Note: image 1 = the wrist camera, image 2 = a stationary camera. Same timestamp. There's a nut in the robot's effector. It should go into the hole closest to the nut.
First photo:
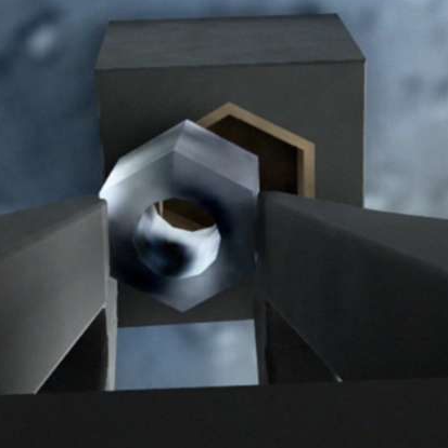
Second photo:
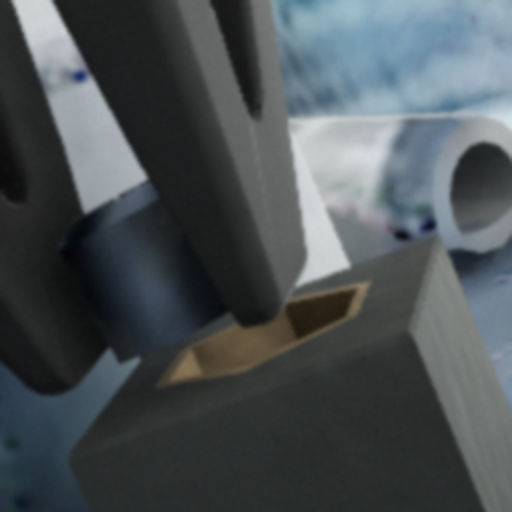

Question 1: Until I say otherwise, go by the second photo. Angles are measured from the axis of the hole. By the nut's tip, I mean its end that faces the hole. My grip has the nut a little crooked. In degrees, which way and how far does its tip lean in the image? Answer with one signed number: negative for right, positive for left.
-5°
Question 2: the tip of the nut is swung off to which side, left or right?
right
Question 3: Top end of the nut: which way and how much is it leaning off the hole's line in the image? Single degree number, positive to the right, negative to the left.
-5°
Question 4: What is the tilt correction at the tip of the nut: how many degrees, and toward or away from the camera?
5° away from the camera
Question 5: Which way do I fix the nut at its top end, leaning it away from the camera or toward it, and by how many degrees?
Toward the camera, 5°
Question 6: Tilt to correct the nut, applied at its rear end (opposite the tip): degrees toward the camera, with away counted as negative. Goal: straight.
5°
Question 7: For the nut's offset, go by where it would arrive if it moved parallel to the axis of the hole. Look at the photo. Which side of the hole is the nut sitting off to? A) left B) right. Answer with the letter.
A
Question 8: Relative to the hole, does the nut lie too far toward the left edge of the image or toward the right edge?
It lies too far toward the left edge.
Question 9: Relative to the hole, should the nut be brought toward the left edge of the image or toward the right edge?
It should be brought toward the right edge.
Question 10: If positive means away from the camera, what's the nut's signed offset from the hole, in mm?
+2.4 mm
